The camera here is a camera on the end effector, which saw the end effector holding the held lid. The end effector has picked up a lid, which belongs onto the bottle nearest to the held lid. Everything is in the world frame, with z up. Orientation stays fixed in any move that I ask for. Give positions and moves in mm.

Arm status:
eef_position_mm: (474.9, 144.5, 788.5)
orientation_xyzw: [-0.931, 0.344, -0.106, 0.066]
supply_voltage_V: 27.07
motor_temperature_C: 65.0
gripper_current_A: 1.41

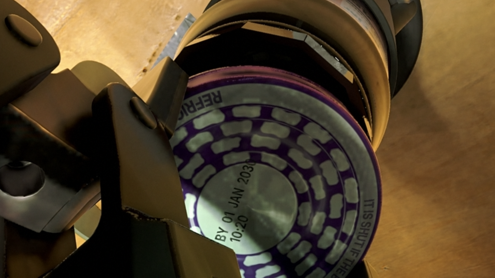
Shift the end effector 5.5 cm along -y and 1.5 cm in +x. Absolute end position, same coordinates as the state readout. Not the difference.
(489.9, 89.5, 788.5)
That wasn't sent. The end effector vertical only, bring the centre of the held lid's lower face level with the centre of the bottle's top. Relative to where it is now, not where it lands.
(0.0, 0.0, -11.7)
